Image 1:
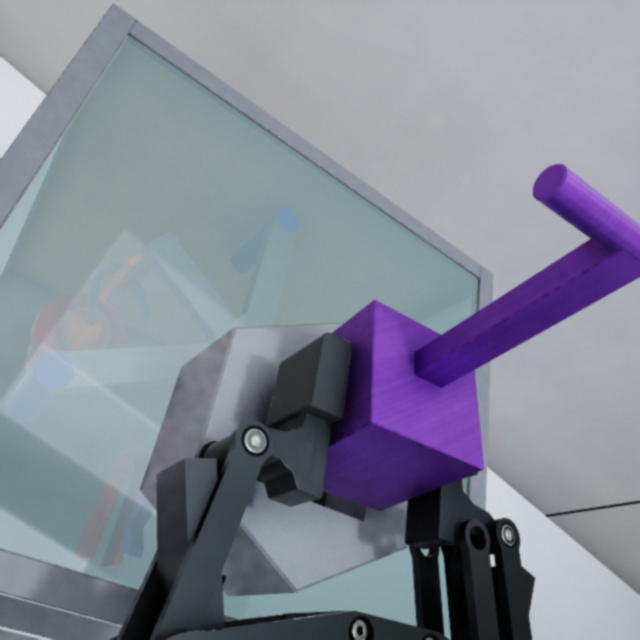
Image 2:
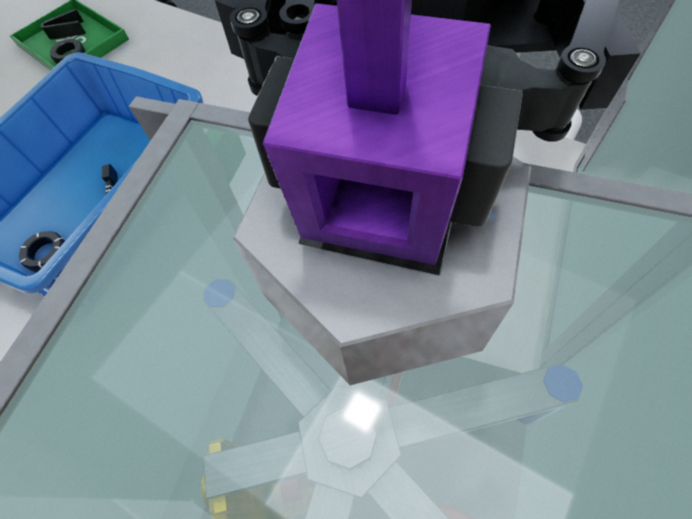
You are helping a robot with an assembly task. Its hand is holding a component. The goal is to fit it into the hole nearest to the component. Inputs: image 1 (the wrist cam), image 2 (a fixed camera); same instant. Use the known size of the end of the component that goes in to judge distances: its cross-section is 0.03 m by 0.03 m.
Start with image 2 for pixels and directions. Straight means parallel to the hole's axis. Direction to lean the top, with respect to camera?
Away from the camera.

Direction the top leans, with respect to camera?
Toward the camera.

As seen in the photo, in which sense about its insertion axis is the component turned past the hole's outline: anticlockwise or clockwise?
anticlockwise

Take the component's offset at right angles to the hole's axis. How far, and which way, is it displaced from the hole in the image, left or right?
0.8 mm left

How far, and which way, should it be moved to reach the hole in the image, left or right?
0.8 mm right
